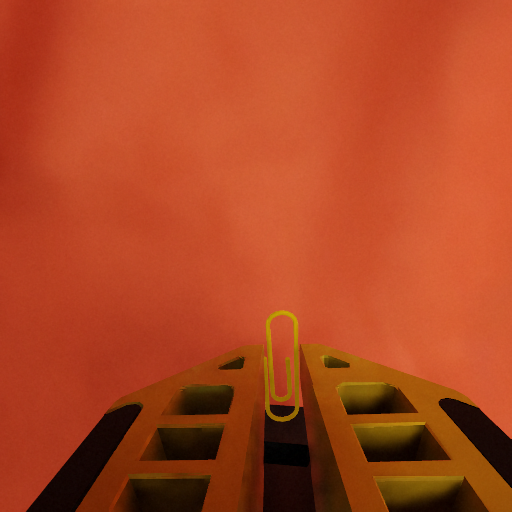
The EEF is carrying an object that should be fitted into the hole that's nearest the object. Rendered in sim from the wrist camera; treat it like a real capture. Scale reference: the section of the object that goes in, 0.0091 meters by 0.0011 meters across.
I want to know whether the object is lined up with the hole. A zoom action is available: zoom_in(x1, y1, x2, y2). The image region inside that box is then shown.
zoom_in(200, 322, 390, 512)
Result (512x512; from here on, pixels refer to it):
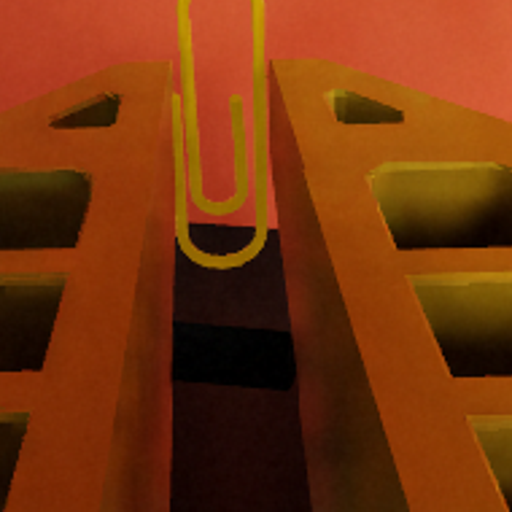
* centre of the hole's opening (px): [228, 355]
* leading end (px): [223, 266]
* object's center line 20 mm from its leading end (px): [215, 107]
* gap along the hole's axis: 12 mm
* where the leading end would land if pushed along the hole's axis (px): [227, 337]
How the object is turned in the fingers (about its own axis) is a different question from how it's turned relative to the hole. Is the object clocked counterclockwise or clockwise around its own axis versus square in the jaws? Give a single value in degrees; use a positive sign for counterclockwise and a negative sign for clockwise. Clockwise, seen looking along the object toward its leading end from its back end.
2.0
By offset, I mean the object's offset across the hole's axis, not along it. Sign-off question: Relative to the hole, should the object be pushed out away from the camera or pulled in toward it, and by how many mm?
In toward the camera, 2 mm
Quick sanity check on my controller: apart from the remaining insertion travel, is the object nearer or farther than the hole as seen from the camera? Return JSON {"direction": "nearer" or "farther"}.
{"direction": "farther"}
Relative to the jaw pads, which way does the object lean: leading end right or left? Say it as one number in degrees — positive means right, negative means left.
0.6
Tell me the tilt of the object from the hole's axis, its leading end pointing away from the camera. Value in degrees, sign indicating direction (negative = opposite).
-7.9
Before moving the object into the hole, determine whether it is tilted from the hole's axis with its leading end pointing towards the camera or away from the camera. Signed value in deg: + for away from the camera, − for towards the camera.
-7.9
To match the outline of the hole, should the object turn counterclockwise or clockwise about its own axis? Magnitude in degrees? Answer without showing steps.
9.1° clockwise
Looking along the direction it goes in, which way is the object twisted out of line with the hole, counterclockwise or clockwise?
It's twisted 9.1° counterclockwise out of line.
